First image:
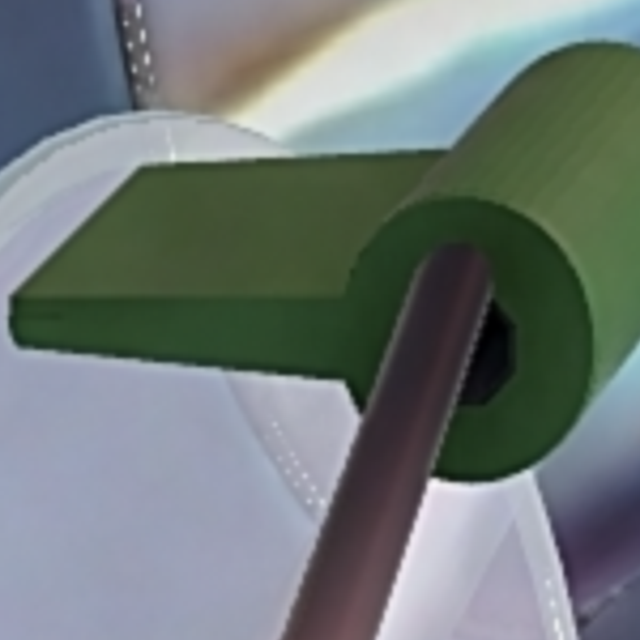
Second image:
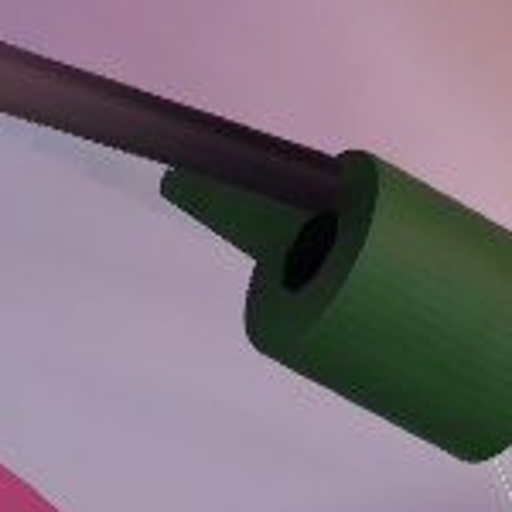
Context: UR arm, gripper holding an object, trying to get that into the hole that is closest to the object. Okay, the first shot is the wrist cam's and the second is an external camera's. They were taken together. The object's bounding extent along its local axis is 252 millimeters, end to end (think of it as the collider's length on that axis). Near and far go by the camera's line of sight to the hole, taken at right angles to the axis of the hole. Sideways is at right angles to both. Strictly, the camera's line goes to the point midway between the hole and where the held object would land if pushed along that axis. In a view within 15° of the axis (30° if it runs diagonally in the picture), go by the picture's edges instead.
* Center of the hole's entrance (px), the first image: (462, 347)
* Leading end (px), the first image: (454, 280)
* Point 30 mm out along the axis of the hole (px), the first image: (235, 620)
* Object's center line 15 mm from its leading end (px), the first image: (394, 452)
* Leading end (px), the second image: (322, 183)
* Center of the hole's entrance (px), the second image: (310, 249)
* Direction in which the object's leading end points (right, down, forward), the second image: [0.76, 0.28, 0.58]
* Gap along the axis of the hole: 1.8 mm
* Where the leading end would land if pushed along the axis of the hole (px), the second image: (342, 194)
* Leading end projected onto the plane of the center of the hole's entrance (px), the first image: (467, 264)
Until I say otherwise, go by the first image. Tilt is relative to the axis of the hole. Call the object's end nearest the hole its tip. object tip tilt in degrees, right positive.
-15
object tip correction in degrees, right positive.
15
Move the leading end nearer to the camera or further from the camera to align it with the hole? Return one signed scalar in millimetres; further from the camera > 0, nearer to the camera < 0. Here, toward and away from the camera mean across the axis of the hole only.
3.7
